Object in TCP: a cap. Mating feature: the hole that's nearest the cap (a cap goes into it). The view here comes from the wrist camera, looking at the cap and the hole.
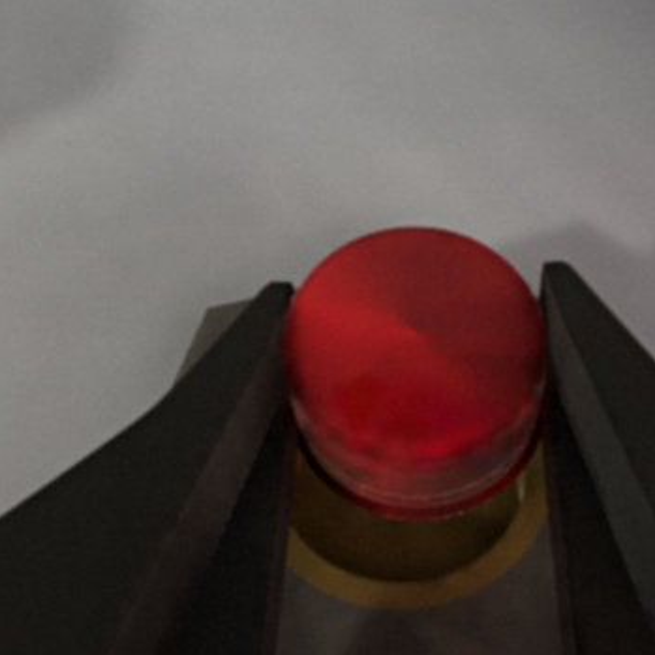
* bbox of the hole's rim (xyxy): [278, 369, 525, 582]
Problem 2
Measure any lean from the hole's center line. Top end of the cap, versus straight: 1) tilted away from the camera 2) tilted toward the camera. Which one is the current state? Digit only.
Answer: 2
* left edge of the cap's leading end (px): (290, 409)
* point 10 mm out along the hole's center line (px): (397, 438)
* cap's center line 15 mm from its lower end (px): (415, 355)
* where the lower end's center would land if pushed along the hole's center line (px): (422, 468)
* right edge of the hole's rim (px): (524, 458)
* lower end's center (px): (418, 402)
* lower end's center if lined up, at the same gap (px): (394, 402)
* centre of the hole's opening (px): (400, 469)
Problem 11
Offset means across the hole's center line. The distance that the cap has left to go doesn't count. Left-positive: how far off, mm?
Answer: -3.1 mm
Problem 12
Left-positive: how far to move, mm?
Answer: 3.1 mm
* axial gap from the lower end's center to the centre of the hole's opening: 20.0 mm
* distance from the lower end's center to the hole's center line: 3.1 mm
